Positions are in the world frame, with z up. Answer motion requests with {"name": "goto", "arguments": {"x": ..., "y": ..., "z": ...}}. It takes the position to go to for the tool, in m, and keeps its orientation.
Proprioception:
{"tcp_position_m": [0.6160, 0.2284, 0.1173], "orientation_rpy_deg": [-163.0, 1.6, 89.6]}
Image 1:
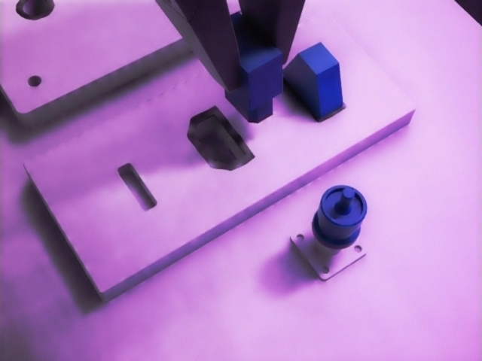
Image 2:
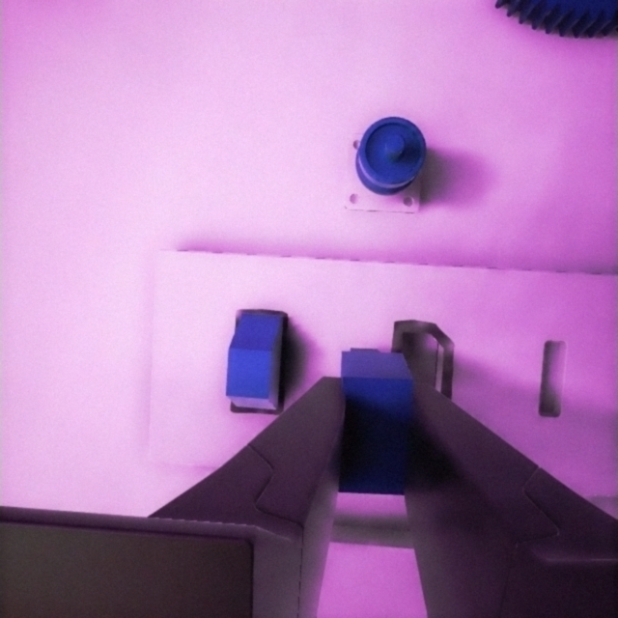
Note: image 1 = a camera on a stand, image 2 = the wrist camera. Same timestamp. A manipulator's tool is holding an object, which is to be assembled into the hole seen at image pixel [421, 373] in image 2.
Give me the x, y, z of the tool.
[0.6160, 0.2284, 0.1173]
